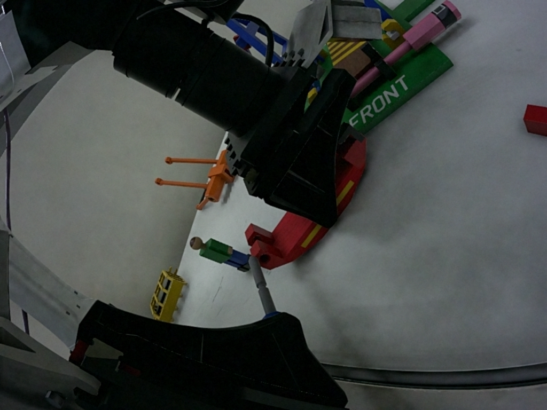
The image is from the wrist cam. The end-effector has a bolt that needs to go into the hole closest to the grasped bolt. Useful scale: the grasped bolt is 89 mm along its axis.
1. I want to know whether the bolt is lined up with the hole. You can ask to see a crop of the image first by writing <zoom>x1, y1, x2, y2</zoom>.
<zoom>210, 200, 310, 300</zoom>
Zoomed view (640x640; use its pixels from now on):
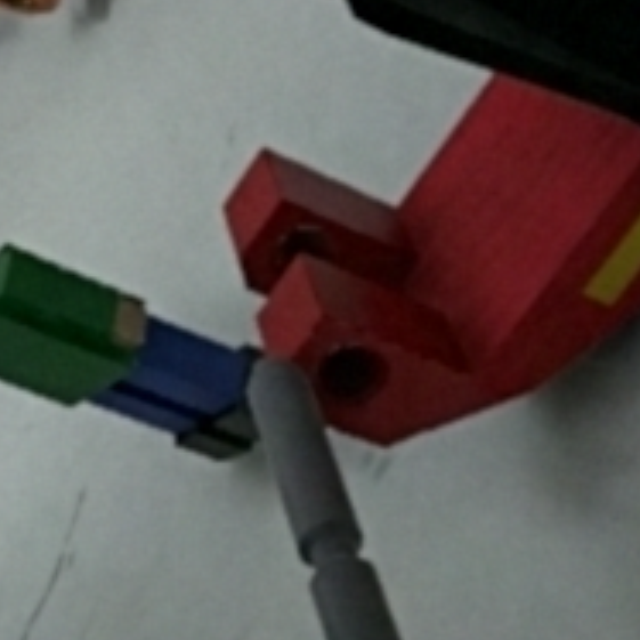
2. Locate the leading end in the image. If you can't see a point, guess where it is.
(272, 368)
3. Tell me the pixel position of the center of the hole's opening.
(305, 256)
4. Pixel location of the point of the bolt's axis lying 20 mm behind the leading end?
(304, 467)
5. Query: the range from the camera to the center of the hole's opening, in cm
26.3 cm
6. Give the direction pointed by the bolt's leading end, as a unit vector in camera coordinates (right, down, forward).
[-0.26, -0.45, 0.86]
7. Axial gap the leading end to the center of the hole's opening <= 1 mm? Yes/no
No
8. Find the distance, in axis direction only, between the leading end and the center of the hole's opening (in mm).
29.4
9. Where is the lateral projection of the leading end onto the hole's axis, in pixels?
(353, 379)
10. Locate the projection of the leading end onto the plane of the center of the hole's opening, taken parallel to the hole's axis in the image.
(231, 244)
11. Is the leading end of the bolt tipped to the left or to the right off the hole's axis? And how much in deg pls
0.1° left
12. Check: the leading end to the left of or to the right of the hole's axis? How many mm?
9.6 mm left
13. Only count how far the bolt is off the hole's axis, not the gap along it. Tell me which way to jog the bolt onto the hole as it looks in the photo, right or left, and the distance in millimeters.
Right, 9.6 millimeters
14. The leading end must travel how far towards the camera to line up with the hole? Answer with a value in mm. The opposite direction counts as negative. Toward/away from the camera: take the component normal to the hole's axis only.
-6.3
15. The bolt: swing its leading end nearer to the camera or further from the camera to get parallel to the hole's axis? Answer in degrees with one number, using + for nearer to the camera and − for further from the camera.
0.3
